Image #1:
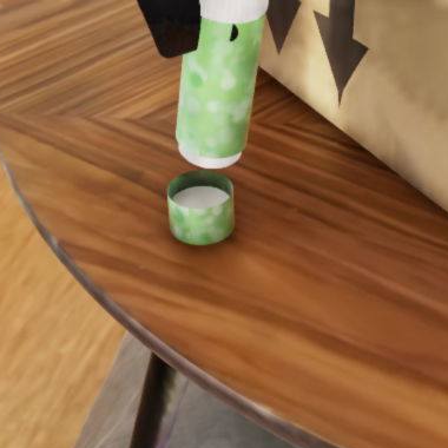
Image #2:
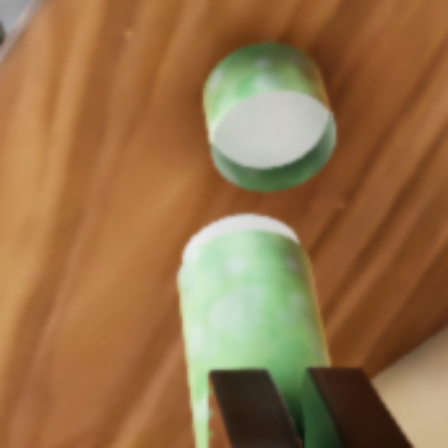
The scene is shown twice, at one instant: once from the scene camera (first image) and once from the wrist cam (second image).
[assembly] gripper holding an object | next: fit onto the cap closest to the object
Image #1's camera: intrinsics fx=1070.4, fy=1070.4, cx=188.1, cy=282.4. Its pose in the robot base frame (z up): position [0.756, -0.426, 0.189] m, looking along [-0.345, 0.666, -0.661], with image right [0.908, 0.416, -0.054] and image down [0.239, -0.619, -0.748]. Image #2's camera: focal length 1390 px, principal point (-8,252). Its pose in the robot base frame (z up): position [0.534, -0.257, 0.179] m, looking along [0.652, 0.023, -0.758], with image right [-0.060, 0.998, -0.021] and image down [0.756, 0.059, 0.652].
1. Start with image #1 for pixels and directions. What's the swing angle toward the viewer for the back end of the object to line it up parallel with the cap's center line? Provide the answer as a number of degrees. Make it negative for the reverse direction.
-1
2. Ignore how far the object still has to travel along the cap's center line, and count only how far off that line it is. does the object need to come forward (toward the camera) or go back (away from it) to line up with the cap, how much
back, 7.9 mm
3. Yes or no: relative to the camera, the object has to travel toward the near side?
No
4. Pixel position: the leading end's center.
(209,152)
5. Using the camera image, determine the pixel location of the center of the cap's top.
(201,202)
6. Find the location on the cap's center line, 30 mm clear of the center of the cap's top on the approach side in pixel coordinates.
(196,110)
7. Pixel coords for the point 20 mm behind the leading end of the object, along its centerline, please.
(216,86)
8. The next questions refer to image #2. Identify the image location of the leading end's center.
(240,249)
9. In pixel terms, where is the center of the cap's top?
(269,124)
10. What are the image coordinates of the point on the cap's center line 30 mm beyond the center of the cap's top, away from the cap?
(299,255)
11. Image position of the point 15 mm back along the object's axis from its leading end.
(254,333)
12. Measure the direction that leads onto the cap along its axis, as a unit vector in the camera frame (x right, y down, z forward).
[0.02, -0.65, 0.76]
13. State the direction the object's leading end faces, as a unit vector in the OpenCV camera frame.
[0.00, -0.74, 0.67]
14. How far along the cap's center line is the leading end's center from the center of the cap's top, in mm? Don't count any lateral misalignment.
22.2 mm
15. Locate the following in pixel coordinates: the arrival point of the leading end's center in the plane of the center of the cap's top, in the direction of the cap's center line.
(223,154)
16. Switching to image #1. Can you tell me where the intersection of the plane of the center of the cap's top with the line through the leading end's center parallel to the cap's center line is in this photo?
(213,220)
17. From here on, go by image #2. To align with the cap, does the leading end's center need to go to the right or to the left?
Right
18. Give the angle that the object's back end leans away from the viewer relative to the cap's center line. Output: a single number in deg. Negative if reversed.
8
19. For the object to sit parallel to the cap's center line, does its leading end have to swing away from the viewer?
Yes
